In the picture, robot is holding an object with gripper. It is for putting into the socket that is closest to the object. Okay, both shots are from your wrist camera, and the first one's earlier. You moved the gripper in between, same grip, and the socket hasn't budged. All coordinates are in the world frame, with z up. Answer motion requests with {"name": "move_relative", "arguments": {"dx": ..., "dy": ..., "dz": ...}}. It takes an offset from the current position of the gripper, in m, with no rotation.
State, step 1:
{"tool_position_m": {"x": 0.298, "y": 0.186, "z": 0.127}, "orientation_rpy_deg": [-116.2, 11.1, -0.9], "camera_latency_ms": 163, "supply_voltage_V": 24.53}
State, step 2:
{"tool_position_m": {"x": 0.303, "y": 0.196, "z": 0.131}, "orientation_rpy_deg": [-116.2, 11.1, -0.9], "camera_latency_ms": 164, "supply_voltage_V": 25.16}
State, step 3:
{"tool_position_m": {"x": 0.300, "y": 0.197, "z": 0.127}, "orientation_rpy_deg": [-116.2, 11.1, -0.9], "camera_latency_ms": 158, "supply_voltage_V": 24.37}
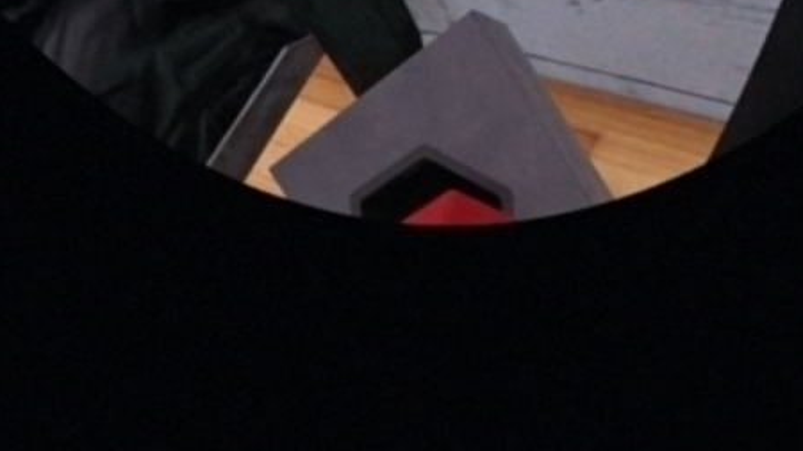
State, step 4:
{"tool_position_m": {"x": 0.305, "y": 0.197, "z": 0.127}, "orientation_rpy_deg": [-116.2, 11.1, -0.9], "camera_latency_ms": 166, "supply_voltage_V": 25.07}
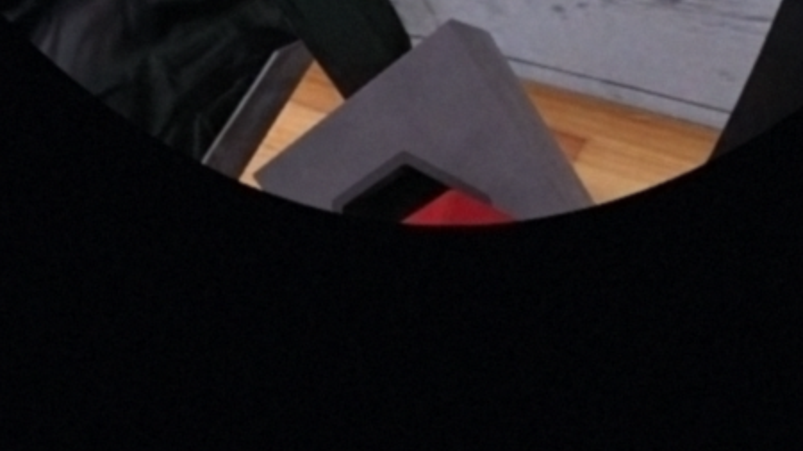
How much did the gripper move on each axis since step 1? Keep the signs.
{"x": 0.007, "y": 0.011, "z": 0.000}
